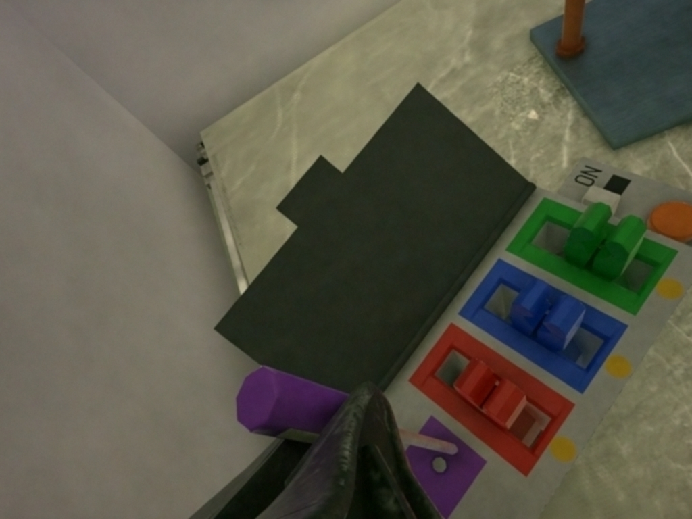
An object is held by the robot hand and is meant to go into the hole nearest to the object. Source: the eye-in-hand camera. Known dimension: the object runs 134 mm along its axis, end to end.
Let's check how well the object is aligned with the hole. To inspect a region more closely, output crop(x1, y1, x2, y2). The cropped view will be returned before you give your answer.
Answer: crop(410, 390, 510, 490)
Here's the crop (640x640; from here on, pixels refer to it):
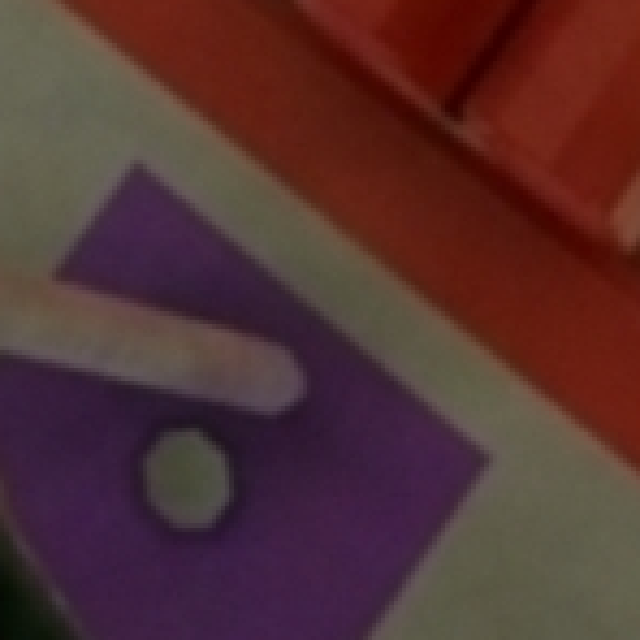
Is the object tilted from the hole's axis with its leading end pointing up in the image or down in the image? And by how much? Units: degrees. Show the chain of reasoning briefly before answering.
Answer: Leading end at (289,383)
30 mm back along its center line: (111,336)
If it were straight, that would be at (227,367)
The difference has a component of 34.2 px up in the image
At about 15.76 px/mm, that's 34.2 / 15.76 = 2.2 mm
Its tail end leans asin(2.2 / 30) = 4° that way, so its leading end points down in the image
Answer: 4 deg down
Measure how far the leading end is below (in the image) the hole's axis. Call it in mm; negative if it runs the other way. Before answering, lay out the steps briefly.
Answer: Leading end at (289,383), hole at (181,479)
Gap along the axis ≈ 3.2 mm
Pushed straight in, it lands at (295,384)
Its miss has a component of 94.0 px up in the image
Scale that way ≈ 14.03 px/mm
Offset = 94.0 / 14.03 = 6.7 mm
Answer: -6.7
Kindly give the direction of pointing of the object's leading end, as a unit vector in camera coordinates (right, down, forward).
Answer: [0.60, 0.43, 0.68]
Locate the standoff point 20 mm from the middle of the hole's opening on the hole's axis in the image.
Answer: (133,477)
